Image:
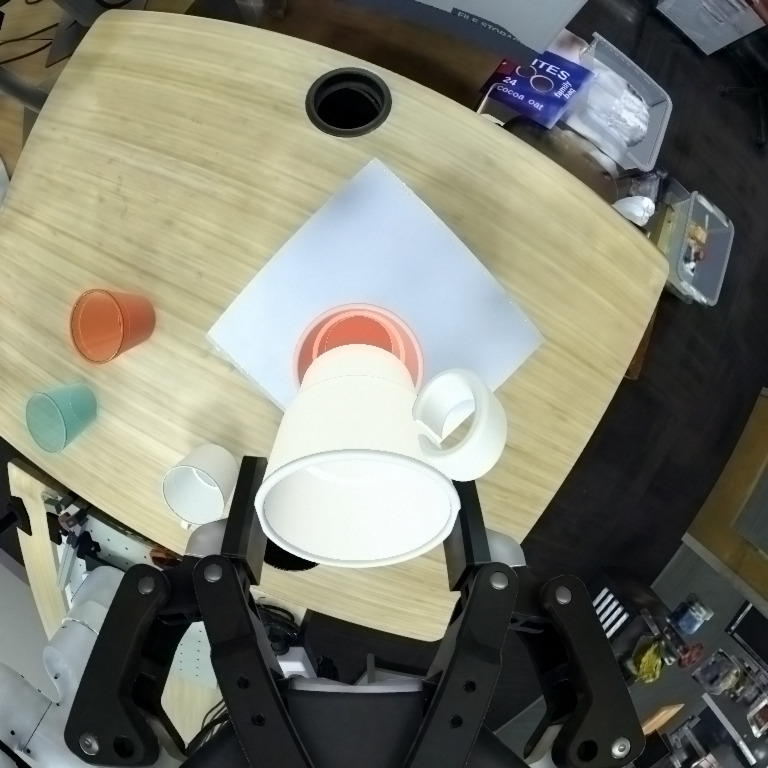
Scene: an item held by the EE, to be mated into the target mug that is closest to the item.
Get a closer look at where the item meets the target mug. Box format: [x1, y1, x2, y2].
[180, 260, 500, 580]
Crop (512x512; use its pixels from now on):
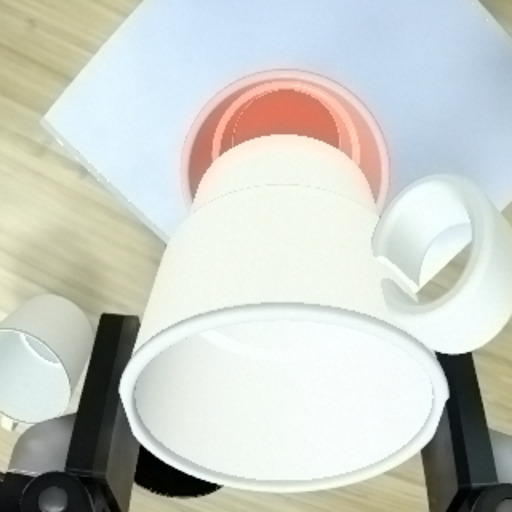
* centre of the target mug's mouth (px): (285,176)
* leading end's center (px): (284,207)
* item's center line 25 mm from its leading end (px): (283,272)
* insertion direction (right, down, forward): [-0.06, -0.24, 0.97]
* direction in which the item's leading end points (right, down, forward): [-0.05, -0.60, 0.80]
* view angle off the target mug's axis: 12°
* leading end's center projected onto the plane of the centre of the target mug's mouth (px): (284,191)

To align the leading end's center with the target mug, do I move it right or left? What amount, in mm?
0 mm

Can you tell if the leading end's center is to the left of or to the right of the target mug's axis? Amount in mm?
0 mm

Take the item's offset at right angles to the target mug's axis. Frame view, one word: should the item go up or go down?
up

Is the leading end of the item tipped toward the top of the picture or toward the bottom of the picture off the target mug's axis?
up

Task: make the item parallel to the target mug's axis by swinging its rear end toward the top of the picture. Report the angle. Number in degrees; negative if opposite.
23
